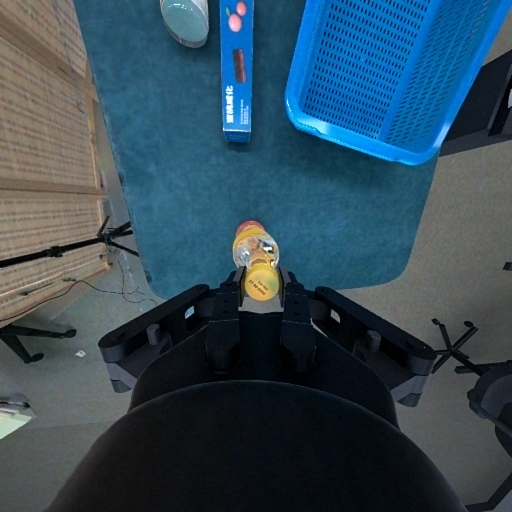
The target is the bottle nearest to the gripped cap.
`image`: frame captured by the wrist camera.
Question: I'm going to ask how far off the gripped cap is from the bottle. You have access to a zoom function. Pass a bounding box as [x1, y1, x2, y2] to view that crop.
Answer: [210, 210, 310, 310]
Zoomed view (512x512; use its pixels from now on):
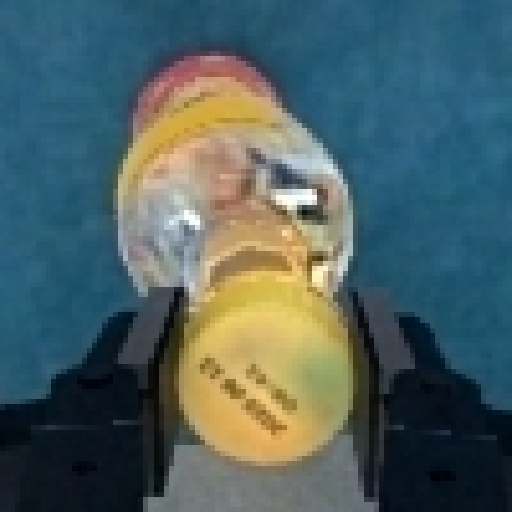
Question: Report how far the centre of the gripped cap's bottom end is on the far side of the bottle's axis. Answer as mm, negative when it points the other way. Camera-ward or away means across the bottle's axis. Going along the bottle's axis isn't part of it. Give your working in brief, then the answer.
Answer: Leading end at [266, 346], bottle at [253, 292]
Gap along the axis ≈ 34.4 mm
Pushed straight on, it lands at [249, 281]
Its miss has a component of 12.0 px to the near side
Scale that way ≈ 4.13 px/mm
Offset = 12.0 / 4.13 = 2.9 mm
Answer: -2.9
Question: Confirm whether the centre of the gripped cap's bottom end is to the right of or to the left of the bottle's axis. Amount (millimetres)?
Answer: 0.2 mm left
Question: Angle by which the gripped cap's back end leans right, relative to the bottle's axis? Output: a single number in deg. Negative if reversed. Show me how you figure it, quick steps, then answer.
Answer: Leading end at [266, 346]
10 mm back along its center line: [265, 371]
If it were straight, that would be at [272, 371]
The difference has a component of 6.7 px left
At about 5.75 px/mm, that's 6.7 / 5.75 = 1.2 mm
Its back end leans asin(1.2 / 10) = 7° that way, so its leading end points right
Answer: -7
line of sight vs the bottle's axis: 22°
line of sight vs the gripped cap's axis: 25°
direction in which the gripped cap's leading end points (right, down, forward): [0.05, -0.30, 0.95]
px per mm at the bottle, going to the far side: 4.1
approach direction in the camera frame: [-0.07, -0.30, 0.95]
